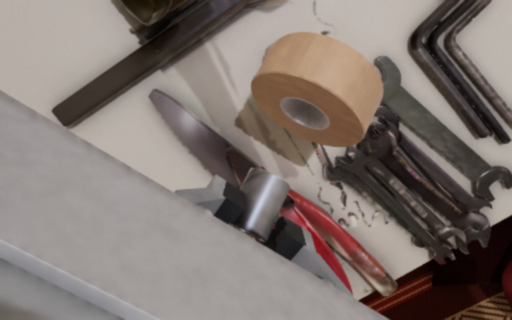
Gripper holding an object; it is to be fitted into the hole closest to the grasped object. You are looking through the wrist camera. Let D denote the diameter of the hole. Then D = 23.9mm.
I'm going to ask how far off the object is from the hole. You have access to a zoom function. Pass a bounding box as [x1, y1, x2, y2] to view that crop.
[150, 50, 370, 270]
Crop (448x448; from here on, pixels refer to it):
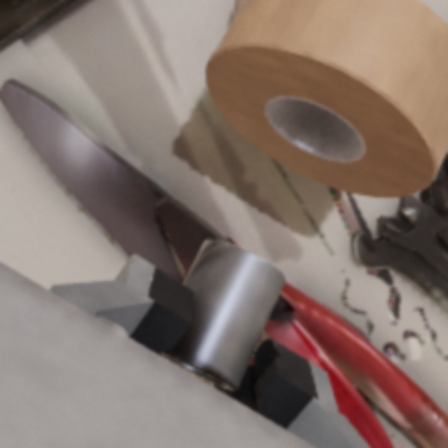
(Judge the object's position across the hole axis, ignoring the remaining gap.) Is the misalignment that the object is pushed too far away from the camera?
Yes
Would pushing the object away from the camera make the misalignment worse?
Yes
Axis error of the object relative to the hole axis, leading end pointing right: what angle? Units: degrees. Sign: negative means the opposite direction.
-3.2
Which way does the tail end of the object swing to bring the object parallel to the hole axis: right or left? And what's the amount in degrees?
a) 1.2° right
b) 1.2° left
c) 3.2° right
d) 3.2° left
d
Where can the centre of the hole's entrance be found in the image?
(313, 130)
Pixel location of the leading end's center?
(245, 260)
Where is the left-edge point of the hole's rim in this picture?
(268, 106)
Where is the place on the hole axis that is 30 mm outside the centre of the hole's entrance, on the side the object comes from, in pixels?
(254, 240)
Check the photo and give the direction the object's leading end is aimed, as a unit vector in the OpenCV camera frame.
[0.43, -0.87, 0.25]
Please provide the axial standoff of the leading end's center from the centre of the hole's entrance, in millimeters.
34.5
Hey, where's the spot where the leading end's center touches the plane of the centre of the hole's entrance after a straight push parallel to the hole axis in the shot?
(313, 134)
